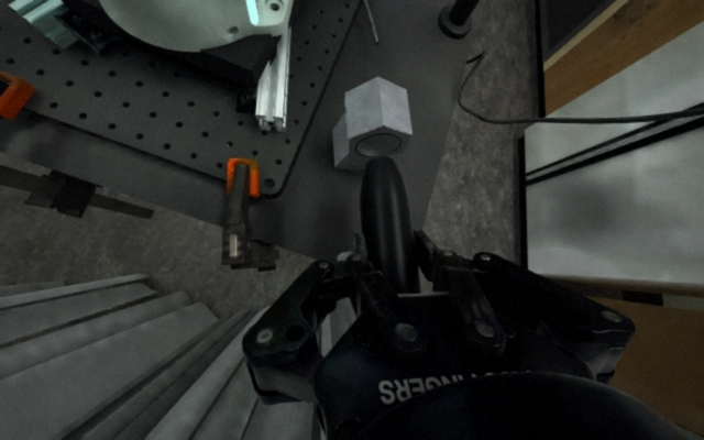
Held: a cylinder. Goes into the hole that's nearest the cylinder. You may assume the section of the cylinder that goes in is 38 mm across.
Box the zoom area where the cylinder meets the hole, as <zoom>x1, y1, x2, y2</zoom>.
<zoom>190, 30, 470, 310</zoom>
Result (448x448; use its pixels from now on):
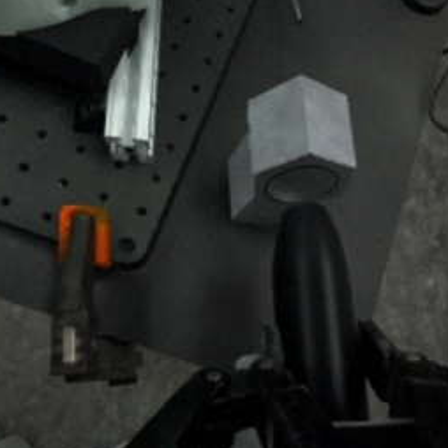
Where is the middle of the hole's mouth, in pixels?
[301, 186]
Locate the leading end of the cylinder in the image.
[303, 213]
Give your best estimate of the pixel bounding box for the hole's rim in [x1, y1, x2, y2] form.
[268, 167, 335, 202]
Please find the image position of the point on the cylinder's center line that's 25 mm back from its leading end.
[308, 256]
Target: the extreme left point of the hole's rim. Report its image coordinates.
[268, 191]
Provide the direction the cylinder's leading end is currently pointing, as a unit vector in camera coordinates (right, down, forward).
[-0.06, -0.96, 0.27]
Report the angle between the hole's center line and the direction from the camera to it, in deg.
62 degrees
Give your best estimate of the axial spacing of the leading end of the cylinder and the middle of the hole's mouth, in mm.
23.4 mm
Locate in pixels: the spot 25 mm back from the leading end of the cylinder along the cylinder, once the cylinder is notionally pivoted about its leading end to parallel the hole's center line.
[308, 258]
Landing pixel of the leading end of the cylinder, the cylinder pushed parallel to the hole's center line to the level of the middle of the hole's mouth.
[299, 172]
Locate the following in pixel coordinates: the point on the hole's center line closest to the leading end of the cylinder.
[305, 224]
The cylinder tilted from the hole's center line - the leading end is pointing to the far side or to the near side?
Far side
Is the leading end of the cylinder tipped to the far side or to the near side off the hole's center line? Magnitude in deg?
Far side, 6 degrees
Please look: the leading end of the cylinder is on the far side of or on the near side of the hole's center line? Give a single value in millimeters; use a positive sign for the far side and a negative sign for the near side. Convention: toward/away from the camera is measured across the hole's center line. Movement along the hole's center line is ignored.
-15.2
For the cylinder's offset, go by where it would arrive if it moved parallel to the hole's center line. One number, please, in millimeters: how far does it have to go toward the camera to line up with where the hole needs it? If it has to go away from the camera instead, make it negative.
-15.2 mm
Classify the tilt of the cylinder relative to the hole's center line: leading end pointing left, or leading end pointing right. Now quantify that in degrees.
0 degrees
